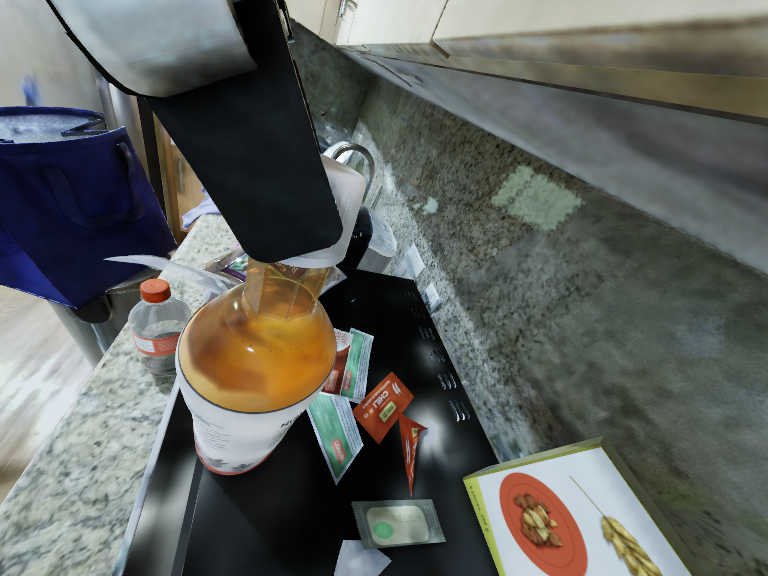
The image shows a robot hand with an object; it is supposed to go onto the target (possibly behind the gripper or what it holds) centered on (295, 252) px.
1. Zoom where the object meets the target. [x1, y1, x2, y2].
[200, 180, 360, 340]
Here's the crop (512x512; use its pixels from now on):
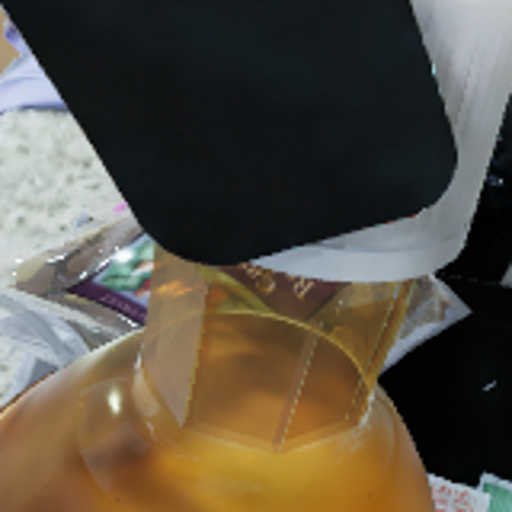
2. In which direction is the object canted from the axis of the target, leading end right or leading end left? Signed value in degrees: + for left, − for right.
-5
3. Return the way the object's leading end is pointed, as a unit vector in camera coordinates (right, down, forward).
[-0.34, 0.78, 0.52]
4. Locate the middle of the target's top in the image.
[306, 232]
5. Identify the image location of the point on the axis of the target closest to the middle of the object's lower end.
[315, 198]
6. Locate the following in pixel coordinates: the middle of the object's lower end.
[315, 194]
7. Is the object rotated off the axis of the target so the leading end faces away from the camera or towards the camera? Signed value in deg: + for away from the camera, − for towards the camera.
-8
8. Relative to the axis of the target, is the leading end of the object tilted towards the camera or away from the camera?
towards
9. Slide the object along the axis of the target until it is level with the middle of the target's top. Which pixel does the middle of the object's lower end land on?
[305, 228]
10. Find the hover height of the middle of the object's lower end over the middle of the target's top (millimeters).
4.3
